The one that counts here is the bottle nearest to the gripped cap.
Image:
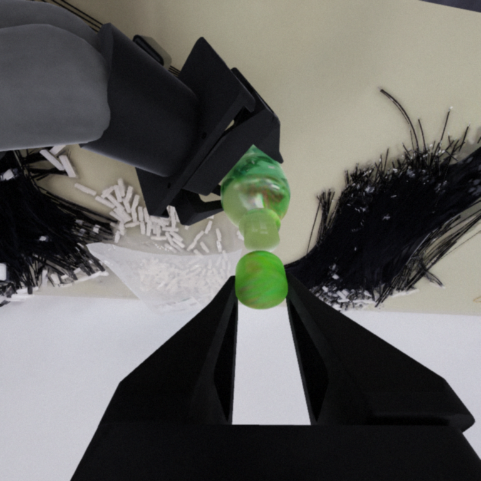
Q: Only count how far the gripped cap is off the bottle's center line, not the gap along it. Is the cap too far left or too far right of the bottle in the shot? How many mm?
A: Left, 3.8 mm

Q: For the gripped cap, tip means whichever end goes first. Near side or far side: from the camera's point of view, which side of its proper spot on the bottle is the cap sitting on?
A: Far side

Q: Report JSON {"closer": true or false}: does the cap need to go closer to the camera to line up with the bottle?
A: {"closer": true}

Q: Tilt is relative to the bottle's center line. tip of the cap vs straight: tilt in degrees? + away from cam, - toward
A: +11.9°

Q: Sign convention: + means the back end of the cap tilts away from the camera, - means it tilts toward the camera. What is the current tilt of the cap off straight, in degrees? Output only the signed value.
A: -11.9

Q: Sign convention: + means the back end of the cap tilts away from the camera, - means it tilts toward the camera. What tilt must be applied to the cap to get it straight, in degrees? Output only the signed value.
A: +11.9
